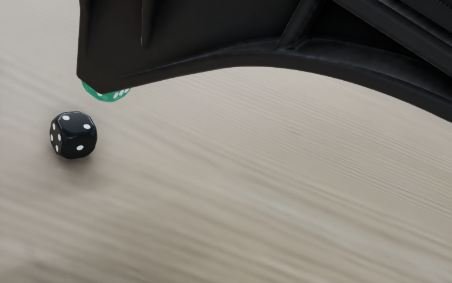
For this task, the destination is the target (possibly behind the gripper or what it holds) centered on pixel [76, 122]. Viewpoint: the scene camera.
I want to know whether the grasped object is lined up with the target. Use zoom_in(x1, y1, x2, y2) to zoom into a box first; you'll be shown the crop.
zoom_in(50, 60, 170, 180)
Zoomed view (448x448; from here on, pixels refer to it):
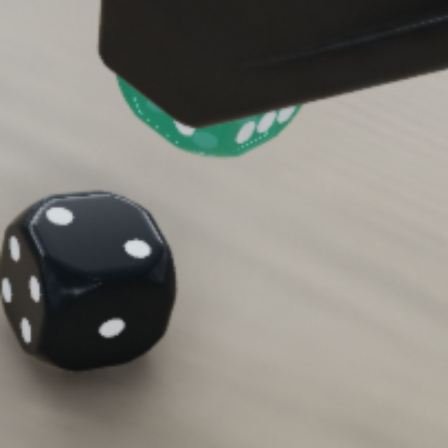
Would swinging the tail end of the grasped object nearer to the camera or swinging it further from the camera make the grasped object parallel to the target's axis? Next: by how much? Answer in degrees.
1° further
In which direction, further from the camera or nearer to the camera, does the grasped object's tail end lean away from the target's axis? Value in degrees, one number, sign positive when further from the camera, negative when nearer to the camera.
-1
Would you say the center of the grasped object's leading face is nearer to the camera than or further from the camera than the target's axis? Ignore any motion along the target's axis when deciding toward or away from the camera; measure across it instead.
Further
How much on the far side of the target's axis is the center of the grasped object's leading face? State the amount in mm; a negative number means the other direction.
1.2
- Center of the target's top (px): (98,232)
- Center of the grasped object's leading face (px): (203,112)
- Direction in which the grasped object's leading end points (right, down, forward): [-0.38, 0.69, 0.61]
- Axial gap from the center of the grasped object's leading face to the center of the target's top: 17.2 mm
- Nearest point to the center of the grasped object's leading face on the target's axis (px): (129,100)
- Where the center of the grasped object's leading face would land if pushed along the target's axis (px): (168,241)
